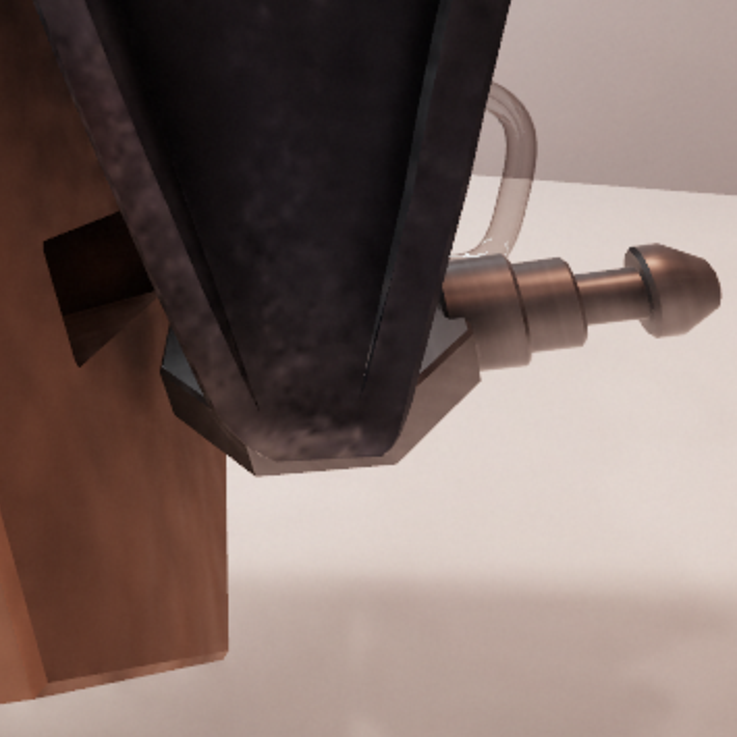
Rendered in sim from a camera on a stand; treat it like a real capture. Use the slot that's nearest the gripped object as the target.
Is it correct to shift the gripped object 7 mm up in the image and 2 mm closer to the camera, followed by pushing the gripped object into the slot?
No. Tilt the gripped object's tail end 6° up in the image, pivoting on its leading end. Turn it 25° clockwise, as seen from its tail end. Then make that move, and push it straight in.

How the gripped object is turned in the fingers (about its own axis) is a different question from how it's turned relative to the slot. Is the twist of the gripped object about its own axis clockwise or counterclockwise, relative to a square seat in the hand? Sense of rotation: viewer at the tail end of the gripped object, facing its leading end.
Counterclockwise
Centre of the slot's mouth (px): (117, 268)
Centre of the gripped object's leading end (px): (174, 352)
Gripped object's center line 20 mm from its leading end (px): (449, 316)
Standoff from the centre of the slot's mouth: 2 mm
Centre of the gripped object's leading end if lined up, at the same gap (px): (142, 261)
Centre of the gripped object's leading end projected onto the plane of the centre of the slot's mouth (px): (149, 358)
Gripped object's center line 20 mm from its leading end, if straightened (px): (441, 286)
